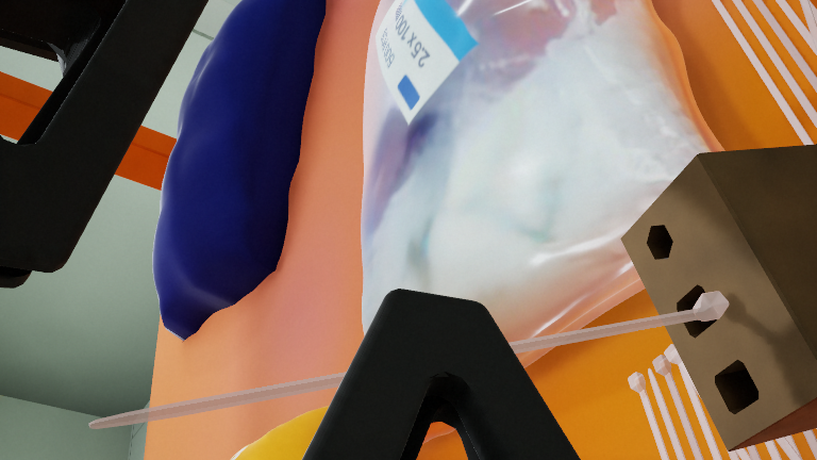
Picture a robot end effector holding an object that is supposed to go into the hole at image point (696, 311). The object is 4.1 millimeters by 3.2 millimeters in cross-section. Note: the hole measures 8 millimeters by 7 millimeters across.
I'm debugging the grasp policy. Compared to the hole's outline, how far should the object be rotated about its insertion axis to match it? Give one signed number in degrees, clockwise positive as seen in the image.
14°

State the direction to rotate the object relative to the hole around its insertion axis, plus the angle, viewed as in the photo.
clockwise, 14°

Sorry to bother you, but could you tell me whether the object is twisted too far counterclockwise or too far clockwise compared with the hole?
Counterclockwise

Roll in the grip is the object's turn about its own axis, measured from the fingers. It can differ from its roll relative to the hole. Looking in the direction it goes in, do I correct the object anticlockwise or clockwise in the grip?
clockwise

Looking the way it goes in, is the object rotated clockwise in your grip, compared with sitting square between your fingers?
No

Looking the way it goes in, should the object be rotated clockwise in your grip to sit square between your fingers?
Yes

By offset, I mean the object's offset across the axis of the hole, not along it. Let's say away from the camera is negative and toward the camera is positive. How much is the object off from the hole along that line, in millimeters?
+7.5 mm

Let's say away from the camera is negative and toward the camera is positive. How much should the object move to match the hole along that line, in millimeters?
-7.5 mm

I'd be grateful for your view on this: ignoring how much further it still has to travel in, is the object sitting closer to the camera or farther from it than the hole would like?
closer
